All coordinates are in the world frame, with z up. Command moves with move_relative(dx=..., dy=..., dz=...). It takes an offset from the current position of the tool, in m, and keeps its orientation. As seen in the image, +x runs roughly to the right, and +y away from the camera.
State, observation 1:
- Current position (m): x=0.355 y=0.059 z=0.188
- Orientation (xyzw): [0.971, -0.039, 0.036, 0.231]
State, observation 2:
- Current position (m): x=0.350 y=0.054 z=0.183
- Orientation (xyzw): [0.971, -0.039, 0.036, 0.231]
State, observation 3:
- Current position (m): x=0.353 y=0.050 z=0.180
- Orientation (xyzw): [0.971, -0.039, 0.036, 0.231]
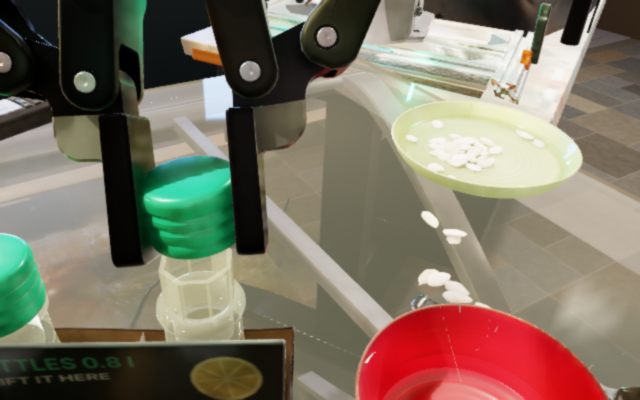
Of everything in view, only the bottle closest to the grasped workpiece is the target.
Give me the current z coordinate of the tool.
0.180
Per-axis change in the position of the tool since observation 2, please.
x=0.003 y=-0.004 z=-0.003
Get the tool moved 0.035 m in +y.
move_relative(dx=0.000, dy=0.035, dz=0.000)
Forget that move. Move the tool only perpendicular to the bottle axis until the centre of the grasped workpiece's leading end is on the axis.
move_relative(dx=-0.001, dy=-0.004, dz=0.000)
